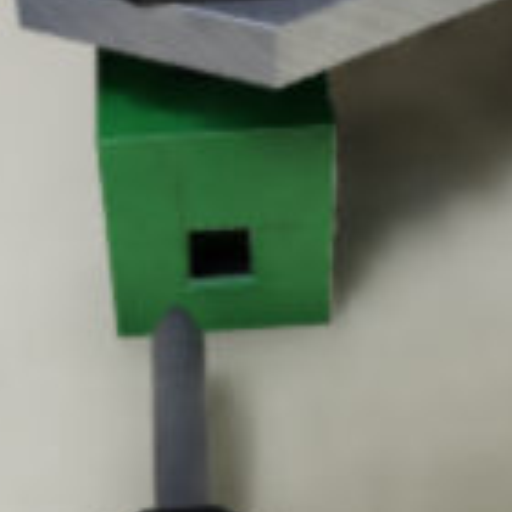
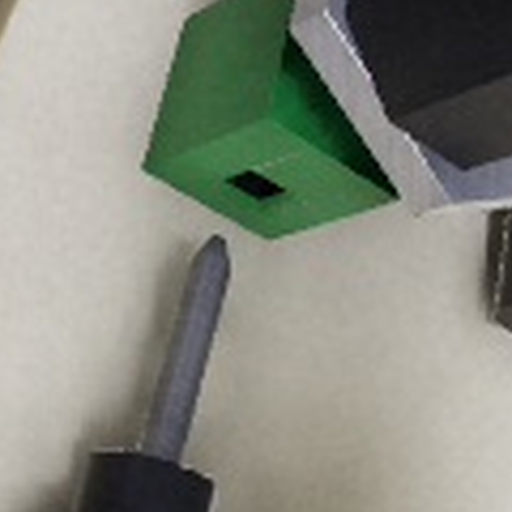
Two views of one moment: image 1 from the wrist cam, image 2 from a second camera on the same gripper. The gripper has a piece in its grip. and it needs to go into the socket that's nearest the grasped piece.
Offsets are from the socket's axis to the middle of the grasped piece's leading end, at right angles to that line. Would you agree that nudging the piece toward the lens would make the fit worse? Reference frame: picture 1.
Yes
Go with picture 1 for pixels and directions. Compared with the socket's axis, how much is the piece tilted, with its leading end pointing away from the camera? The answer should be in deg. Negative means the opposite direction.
-1
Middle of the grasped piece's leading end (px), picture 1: (176, 311)
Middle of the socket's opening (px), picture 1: (220, 257)
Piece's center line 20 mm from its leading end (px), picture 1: (182, 472)
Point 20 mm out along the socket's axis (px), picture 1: (230, 402)
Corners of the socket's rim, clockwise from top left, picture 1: (187, 234), (250, 229), (253, 279), (191, 283)
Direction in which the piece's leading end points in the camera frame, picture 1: [-0.01, -0.76, 0.65]
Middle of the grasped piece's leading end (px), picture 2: (218, 236)
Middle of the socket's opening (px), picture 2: (255, 188)
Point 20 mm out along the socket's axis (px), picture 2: (217, 335)
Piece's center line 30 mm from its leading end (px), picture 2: (153, 477)
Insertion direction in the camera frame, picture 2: [0.25, -0.83, 0.51]
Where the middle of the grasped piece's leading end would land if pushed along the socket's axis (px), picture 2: (236, 169)
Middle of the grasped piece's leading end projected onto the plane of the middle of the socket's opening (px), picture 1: (174, 246)
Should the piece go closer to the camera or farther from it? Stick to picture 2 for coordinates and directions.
Farther
